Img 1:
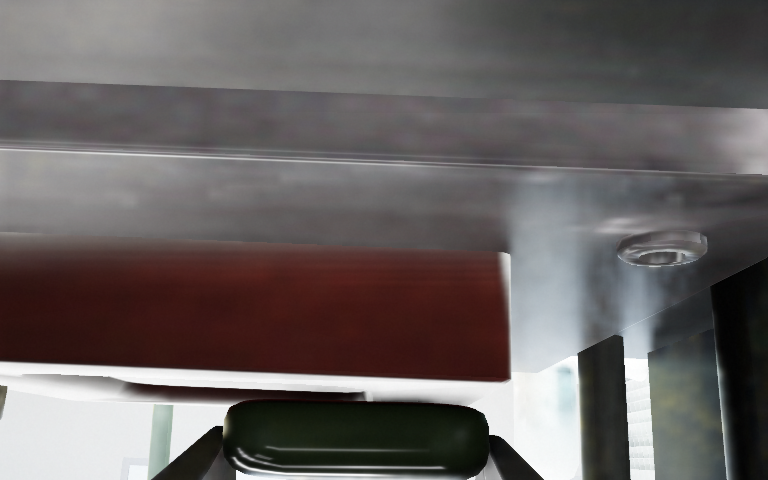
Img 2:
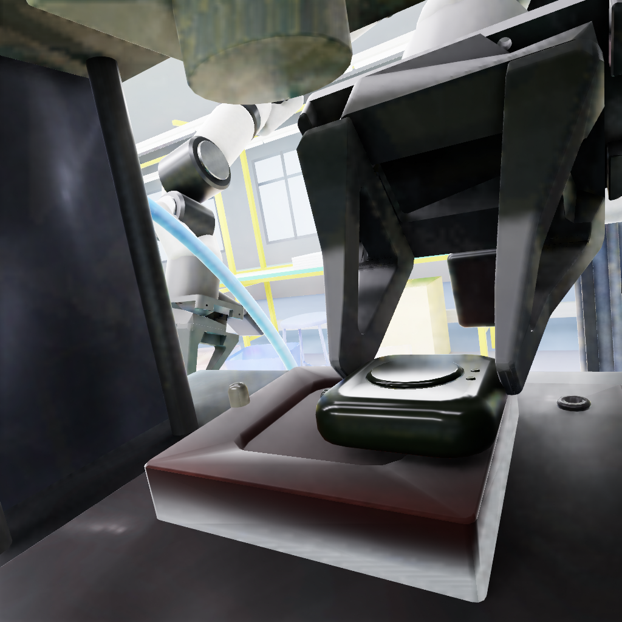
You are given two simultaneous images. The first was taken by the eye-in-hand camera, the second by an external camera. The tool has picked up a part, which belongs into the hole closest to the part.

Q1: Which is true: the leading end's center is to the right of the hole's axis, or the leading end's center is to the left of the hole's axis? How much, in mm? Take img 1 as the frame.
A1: Right, 22.2 mm

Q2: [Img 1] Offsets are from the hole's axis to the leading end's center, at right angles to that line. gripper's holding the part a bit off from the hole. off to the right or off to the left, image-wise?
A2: to the right

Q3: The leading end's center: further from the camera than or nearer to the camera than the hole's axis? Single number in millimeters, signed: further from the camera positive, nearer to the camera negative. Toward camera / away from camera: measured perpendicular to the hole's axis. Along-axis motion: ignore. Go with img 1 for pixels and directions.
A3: 1.7

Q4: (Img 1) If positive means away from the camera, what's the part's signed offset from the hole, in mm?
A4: +1.7 mm

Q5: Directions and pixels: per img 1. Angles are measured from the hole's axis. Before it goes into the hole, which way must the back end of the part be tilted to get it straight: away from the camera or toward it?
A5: The back end must be tilted 2.7° away from the camera.

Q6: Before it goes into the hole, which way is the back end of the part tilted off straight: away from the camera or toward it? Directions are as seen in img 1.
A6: The back end is tilted 2.7° toward the camera.

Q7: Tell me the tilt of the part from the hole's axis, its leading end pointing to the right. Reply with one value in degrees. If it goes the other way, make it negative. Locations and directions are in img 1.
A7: -0.5

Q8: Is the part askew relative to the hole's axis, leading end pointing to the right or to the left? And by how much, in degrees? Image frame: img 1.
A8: Left, 0.5 degrees
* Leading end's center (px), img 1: (359, 415)
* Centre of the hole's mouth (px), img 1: (224, 394)
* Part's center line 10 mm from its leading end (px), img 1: (357, 478)
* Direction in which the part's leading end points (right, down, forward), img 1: [0.03, -0.95, 0.32]
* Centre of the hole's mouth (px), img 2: (346, 410)
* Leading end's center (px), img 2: (418, 414)
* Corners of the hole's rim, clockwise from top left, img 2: (220, 447), (315, 376), (452, 378), (400, 469)
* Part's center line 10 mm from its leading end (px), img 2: (413, 374)
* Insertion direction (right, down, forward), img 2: [0.17, 0.97, 0.16]
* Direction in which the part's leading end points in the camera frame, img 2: [0.13, 0.98, 0.13]
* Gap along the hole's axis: 2.1 mm
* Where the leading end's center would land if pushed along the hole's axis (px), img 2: (419, 422)
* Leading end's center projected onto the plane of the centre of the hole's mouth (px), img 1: (360, 402)
